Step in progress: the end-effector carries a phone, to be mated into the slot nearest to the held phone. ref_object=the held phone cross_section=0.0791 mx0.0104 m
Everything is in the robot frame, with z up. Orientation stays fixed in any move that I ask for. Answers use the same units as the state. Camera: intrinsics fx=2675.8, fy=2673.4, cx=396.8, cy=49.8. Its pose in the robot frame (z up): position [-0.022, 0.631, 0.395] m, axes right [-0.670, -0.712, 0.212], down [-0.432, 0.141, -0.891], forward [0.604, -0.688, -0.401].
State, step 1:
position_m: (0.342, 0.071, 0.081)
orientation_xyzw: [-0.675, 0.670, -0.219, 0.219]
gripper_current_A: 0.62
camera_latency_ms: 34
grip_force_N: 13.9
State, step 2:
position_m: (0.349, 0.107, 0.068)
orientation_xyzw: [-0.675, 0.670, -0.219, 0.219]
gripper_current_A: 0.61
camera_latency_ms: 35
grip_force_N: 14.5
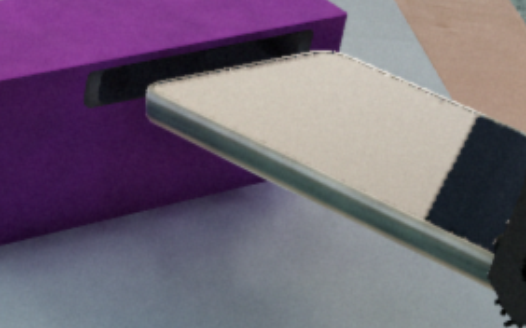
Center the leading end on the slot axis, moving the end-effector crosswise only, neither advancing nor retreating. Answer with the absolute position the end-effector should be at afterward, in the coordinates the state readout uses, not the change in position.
(0.349, 0.112, 0.068)

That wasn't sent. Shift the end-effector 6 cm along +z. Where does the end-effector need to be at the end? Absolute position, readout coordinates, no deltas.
(0.349, 0.107, 0.128)
